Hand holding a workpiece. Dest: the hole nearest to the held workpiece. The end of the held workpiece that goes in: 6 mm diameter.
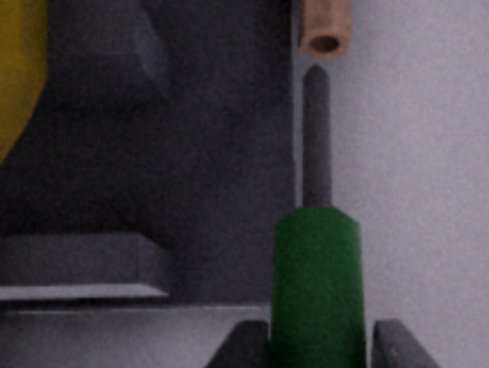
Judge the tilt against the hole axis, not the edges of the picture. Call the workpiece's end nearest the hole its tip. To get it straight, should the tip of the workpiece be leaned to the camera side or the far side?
Lean it 21° to the camera side.
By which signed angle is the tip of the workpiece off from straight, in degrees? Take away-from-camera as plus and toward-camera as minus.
+21°
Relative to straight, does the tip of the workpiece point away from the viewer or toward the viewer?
away
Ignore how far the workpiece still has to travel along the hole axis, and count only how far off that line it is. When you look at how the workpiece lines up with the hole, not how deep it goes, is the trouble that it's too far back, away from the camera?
Yes
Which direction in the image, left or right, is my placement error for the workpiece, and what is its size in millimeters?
Left, 1.9 mm
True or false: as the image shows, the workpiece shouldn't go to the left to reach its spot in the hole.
True
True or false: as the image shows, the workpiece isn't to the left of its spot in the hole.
False
